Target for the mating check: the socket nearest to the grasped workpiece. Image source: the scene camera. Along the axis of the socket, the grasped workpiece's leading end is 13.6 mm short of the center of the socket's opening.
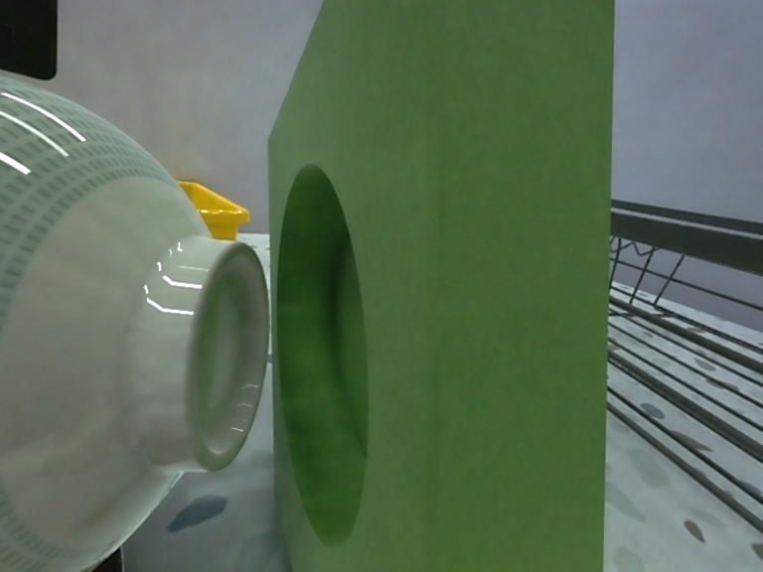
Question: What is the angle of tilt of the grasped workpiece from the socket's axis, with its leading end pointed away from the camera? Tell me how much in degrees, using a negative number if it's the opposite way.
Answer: -21
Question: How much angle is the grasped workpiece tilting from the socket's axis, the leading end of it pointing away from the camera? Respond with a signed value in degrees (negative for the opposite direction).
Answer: -21
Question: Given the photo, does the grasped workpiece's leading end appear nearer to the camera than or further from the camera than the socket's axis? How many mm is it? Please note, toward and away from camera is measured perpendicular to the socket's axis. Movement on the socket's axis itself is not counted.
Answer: 0.5 mm nearer
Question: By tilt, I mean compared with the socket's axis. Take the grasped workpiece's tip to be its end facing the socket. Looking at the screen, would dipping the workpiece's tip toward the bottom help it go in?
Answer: No
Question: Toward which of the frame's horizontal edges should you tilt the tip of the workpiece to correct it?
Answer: Toward the top edge
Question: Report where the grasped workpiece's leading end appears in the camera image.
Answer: (241, 350)
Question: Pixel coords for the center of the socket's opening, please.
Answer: (303, 344)
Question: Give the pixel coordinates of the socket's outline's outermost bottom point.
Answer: (313, 530)
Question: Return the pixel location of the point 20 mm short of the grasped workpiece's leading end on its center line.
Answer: (148, 347)
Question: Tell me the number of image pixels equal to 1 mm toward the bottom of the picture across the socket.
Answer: 4.3
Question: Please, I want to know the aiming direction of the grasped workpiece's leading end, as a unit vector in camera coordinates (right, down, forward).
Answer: [1.00, 0.05, 0.04]
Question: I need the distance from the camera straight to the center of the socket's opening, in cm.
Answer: 9.0 cm
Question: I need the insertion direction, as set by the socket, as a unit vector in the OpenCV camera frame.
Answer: [0.91, -0.02, 0.41]
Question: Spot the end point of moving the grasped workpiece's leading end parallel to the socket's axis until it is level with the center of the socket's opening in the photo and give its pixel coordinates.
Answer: (303, 345)
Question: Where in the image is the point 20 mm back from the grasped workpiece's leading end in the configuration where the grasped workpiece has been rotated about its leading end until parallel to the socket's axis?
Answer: (133, 360)
